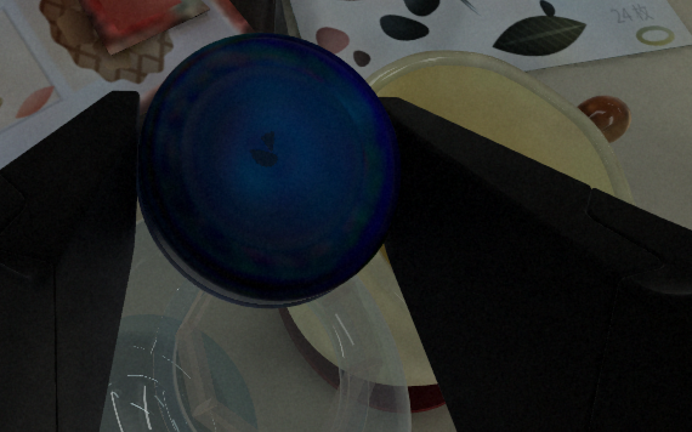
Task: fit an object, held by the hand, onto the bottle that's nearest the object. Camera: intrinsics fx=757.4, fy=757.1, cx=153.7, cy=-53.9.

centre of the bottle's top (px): [285, 340]
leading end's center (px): [255, 177]
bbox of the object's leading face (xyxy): [137, 63, 373, 308]
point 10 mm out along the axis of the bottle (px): [306, 326]
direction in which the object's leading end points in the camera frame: [-0.01, 0.46, 0.89]
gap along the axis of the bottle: 14.2 mm
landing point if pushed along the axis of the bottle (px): [232, 210]
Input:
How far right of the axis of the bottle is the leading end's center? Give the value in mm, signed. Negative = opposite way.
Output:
-6.3
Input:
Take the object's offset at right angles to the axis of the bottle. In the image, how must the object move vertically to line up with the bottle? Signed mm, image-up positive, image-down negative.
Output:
-17.7 mm
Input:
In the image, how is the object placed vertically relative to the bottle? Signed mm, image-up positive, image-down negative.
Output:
+17.7 mm
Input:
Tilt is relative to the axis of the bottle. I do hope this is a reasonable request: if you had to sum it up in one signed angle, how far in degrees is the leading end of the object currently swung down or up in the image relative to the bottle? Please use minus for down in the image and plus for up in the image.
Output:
+9.7°
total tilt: 12.1 deg
